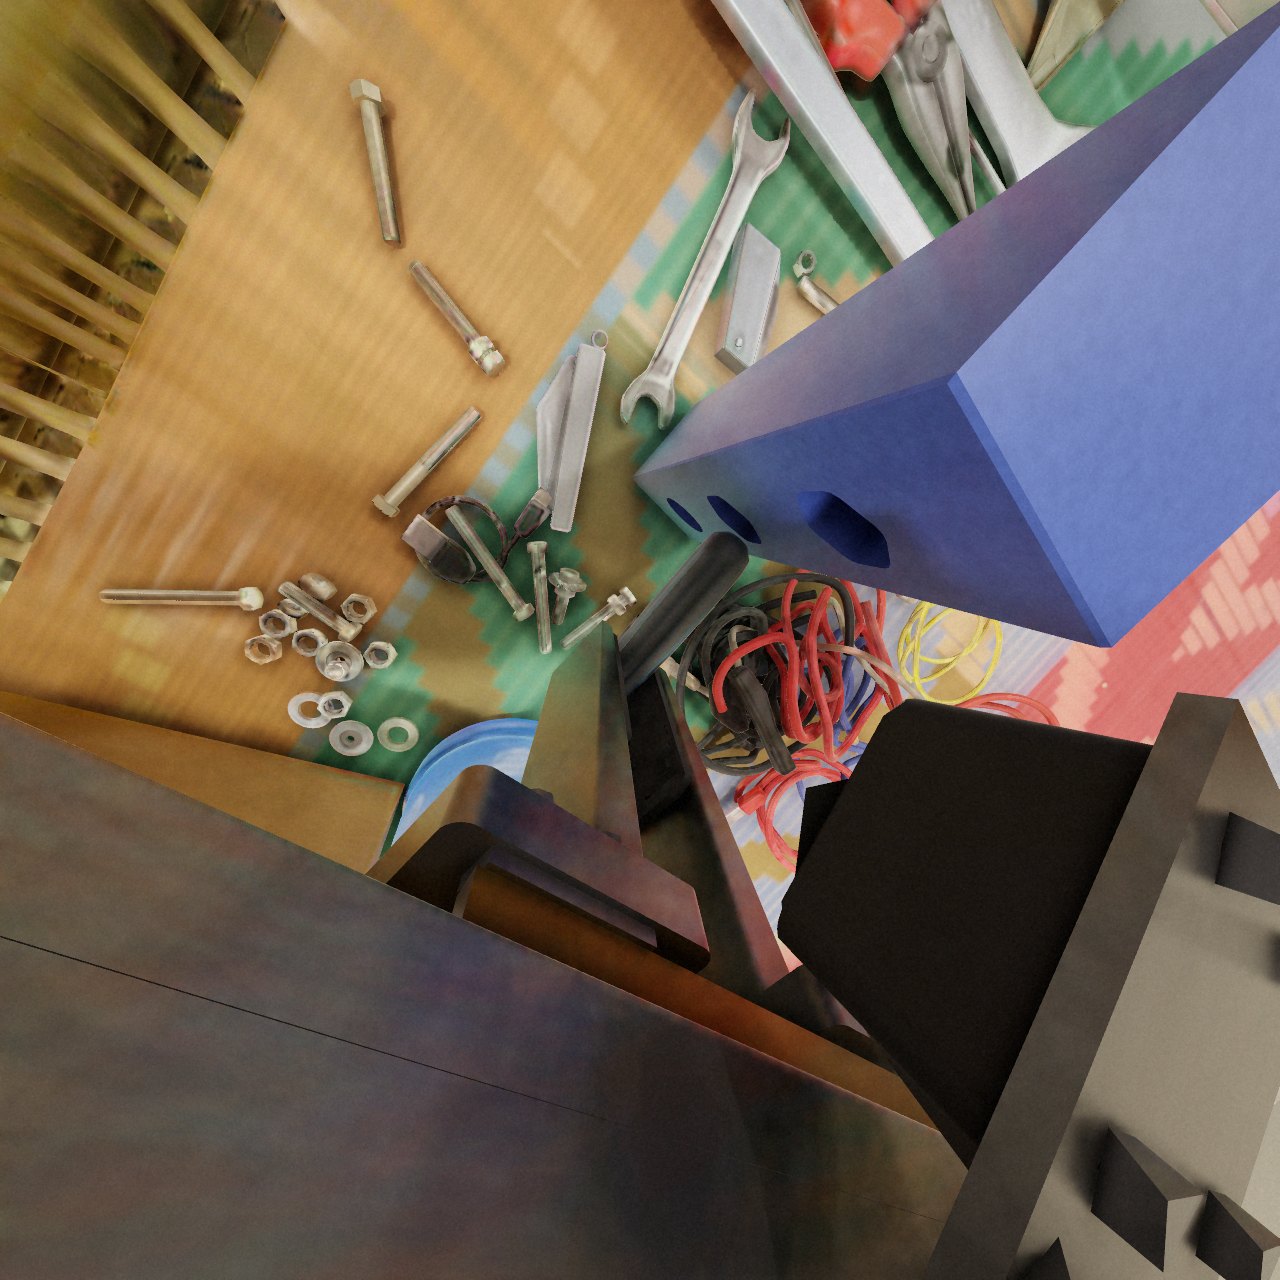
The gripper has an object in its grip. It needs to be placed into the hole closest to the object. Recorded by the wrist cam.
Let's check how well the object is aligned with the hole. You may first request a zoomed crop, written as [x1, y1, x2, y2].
[560, 460, 790, 690]
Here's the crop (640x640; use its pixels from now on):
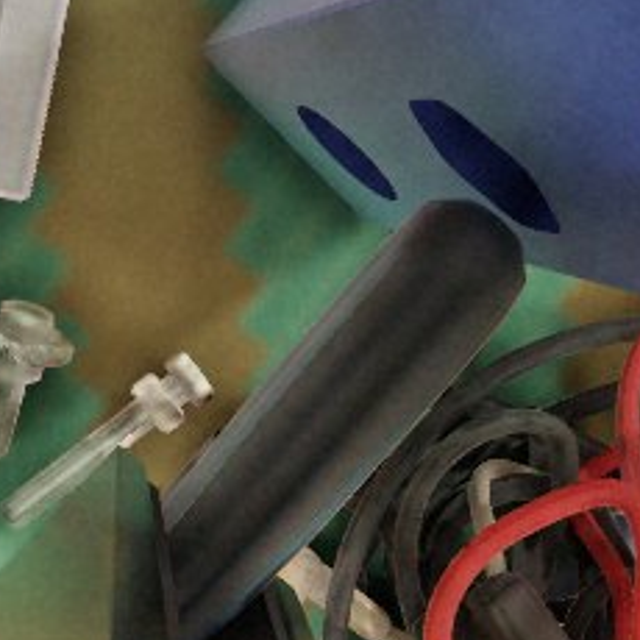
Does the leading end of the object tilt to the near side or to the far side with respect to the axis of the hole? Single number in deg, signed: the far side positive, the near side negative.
2
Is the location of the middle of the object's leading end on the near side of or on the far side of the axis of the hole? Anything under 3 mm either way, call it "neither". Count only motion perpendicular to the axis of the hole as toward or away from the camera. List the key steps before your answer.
Leading end at x=495, y=221, hole at x=483, y=166
Gap along the axis ≈ 4.2 mm
Pushed straight in, it lands at x=523, y=189
Its miss has a component of 10.1 px to the near side
Scale that way ≈ 2.52 px/mm
Offset = 10.1 / 2.52 = 4.0 mm
Answer: Near side
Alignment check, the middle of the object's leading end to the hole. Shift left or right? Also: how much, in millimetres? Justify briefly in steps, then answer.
Leading end at x=495, y=221, hole at x=483, y=166
Gap along the axis ≈ 4.2 mm
Pushed straight in, it lands at x=523, y=189
Its miss has a component of 45.0 px right
Scale that way ≈ 9.71 px/mm
Offset = 45.0 / 9.71 = 4.6 mm
Answer: 4.6 mm left
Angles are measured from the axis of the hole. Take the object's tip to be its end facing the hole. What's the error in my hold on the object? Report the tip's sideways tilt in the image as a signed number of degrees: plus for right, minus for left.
-2°
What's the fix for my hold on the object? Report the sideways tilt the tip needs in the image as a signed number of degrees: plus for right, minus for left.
2°
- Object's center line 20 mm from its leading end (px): x=365, y=371
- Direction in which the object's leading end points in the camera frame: [0.65, -0.76, -0.06]
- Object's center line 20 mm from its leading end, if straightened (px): x=360, y=368
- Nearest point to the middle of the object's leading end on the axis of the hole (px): x=456, y=197
